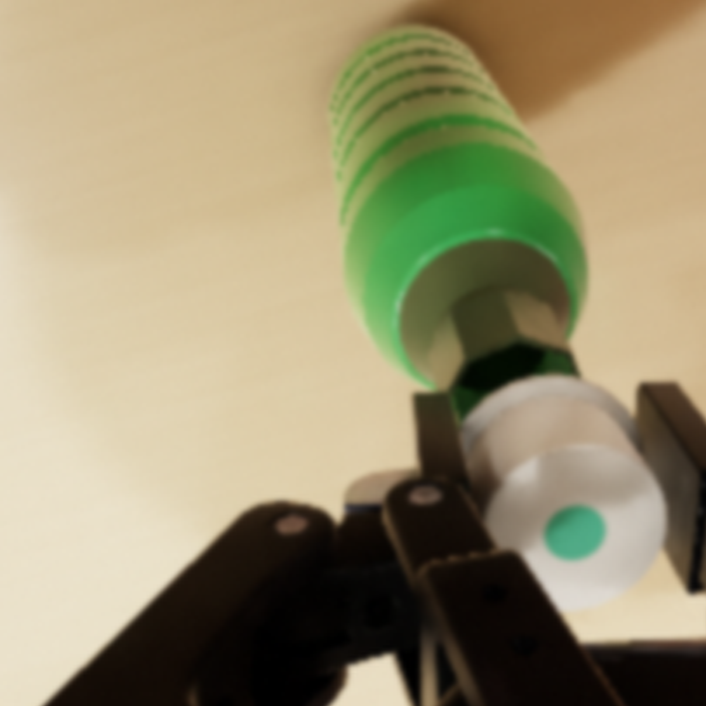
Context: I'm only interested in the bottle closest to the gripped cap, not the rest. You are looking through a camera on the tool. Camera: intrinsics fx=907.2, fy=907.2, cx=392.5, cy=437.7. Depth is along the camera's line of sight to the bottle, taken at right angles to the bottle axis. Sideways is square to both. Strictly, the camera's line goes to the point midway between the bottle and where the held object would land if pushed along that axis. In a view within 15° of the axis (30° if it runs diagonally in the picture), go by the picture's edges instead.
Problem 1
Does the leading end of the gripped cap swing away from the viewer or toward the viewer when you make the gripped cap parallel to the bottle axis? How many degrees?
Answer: 11° toward
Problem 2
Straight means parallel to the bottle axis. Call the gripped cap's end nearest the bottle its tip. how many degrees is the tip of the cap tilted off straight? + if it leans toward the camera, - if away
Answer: -11°
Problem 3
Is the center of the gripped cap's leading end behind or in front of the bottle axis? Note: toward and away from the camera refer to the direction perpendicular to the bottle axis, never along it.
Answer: behind
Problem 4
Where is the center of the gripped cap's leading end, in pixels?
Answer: (543, 467)
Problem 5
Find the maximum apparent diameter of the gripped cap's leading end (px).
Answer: 201
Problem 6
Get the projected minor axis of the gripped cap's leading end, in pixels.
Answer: 176
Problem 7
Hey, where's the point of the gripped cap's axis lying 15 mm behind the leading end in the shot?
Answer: (563, 507)
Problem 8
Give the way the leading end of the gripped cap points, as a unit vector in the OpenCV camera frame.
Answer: [-0.07, -0.41, 0.91]
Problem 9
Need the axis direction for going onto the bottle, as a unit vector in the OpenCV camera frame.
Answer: [-0.09, -0.57, 0.82]
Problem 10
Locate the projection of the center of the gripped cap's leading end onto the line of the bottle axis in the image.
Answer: (535, 459)
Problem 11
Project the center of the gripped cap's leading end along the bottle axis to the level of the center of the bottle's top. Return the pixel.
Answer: (521, 409)
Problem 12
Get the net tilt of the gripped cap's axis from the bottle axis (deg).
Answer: 11
